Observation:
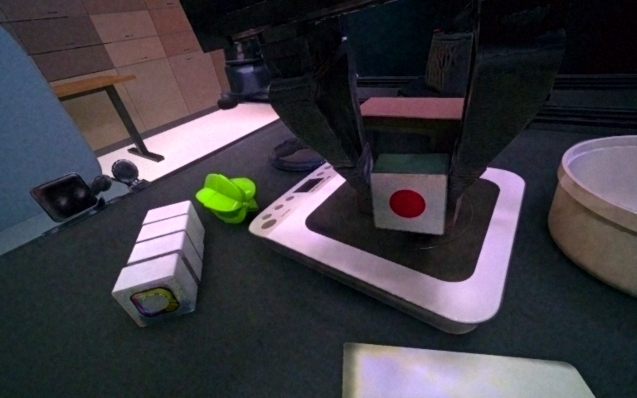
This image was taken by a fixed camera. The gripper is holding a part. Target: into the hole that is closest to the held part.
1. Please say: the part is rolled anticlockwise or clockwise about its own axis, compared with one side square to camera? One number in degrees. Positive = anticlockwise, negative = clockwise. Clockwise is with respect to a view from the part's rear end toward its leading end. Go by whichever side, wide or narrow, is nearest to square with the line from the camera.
12
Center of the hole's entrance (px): [395, 162]
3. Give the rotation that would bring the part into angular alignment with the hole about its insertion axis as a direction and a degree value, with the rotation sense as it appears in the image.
clockwise 3 deg
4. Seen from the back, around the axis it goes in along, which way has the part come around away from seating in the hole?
Counterclockwise
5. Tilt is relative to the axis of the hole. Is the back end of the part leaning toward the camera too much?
Yes
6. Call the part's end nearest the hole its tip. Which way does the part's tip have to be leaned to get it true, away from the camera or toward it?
Toward
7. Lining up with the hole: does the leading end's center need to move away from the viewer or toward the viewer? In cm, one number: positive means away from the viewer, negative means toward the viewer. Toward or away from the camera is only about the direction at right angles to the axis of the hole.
-0.30
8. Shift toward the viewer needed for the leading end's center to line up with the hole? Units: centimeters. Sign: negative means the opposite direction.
0.30
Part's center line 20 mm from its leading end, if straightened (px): [401, 201]
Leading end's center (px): [412, 182]
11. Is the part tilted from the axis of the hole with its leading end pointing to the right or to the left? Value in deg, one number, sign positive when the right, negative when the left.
-8
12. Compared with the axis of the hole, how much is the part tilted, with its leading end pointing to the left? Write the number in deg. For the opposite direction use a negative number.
8
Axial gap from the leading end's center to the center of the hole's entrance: 0.43 cm
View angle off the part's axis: 32°
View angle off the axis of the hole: 33°
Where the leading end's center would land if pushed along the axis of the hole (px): [414, 179]
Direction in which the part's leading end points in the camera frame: [0.39, -0.56, 0.73]
